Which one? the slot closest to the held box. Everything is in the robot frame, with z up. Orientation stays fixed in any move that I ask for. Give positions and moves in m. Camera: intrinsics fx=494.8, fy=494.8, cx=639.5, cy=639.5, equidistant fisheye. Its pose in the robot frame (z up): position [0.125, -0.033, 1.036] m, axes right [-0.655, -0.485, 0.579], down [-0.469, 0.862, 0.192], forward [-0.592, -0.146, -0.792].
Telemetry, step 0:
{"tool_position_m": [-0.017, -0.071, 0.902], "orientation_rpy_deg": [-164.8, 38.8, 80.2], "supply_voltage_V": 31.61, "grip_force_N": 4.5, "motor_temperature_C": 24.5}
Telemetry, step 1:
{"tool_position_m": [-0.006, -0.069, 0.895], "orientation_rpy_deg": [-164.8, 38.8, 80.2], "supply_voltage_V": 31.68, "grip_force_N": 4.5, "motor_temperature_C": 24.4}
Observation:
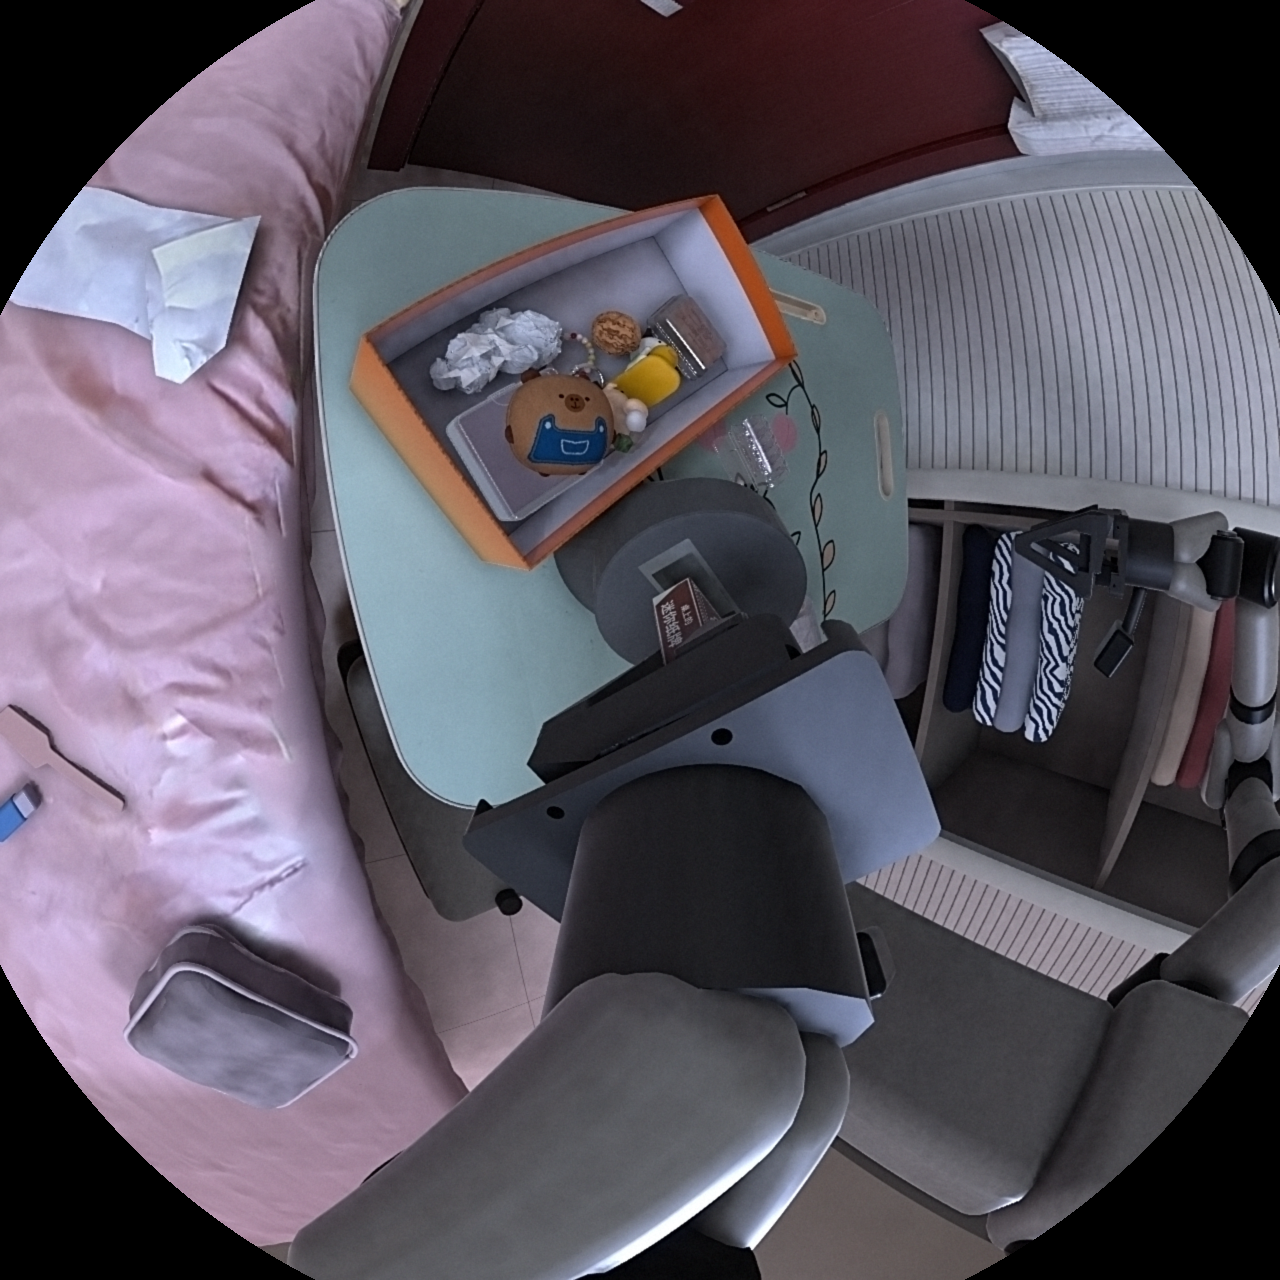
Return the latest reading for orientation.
[-164.8, 38.8, 80.2]
